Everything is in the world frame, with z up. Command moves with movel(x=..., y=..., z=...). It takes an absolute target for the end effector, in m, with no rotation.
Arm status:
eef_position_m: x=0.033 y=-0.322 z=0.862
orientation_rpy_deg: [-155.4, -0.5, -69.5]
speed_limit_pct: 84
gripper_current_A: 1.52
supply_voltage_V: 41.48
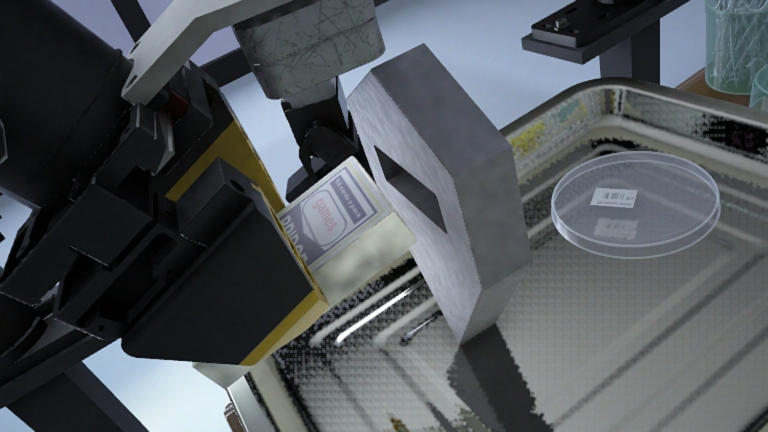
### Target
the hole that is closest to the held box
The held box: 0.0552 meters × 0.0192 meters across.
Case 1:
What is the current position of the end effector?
x=0.033 y=-0.322 z=0.862

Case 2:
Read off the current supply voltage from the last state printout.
41.48 V

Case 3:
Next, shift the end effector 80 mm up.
movel(x=0.033, y=-0.322, z=0.942)
